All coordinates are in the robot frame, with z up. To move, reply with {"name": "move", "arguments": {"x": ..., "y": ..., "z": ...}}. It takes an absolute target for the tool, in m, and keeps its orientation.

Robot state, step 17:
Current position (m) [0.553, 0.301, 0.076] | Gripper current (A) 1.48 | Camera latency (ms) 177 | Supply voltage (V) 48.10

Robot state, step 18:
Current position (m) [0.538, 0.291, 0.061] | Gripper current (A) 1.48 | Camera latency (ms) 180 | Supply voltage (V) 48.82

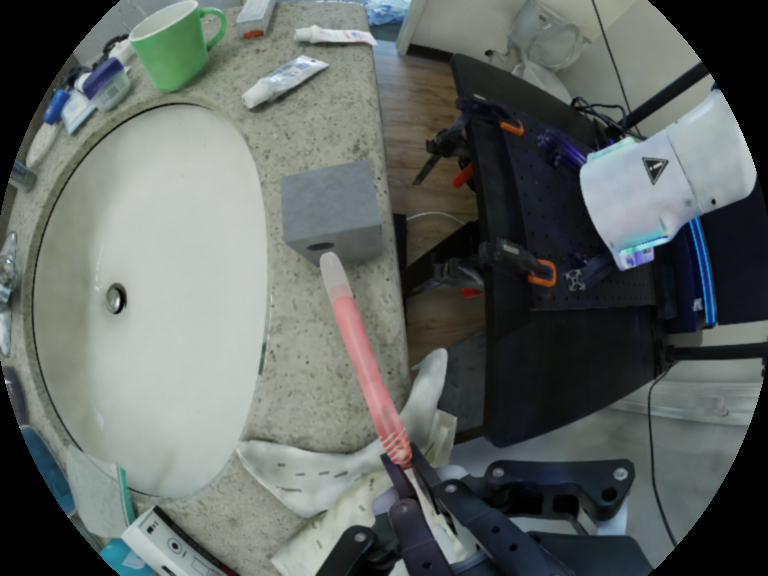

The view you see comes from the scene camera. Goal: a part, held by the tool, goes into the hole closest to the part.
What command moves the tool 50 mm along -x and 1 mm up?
{"name": "move", "arguments": {"x": 0.488, "y": 0.291, "z": 0.062}}

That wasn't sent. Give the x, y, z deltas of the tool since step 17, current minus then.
[-0.015, -0.010, -0.015]

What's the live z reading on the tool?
0.061

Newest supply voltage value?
48.82 V
